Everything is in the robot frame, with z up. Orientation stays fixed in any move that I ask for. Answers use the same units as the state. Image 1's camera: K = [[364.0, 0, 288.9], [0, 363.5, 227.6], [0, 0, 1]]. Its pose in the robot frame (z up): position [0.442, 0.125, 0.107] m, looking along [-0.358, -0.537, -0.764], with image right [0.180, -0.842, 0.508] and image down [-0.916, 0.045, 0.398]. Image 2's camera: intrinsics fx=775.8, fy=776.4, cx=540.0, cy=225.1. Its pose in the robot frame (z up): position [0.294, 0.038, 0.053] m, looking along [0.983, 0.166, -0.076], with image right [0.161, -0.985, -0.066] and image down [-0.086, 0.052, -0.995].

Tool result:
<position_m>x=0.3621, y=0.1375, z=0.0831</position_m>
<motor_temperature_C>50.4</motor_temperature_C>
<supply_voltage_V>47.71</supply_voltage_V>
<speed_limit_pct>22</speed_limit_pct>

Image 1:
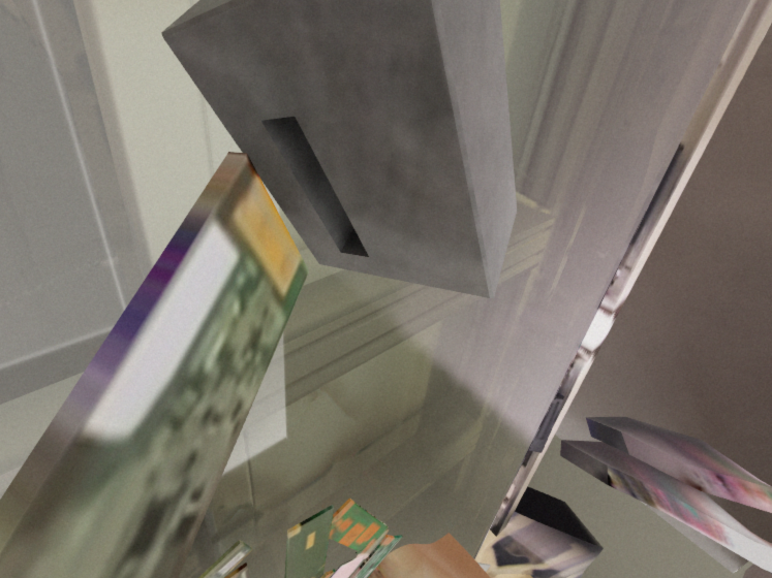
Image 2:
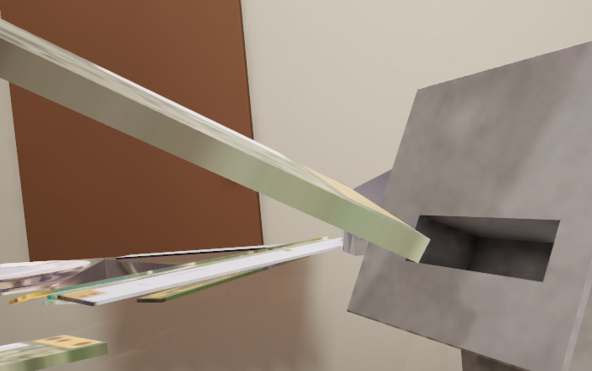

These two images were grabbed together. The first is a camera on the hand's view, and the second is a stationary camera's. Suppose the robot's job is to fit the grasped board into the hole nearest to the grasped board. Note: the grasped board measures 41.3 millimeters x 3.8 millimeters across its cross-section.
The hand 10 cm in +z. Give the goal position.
x=0.3621, y=0.1375, z=0.1831

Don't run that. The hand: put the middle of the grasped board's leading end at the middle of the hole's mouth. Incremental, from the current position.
x=0.0035, y=-0.0148, z=-0.0052
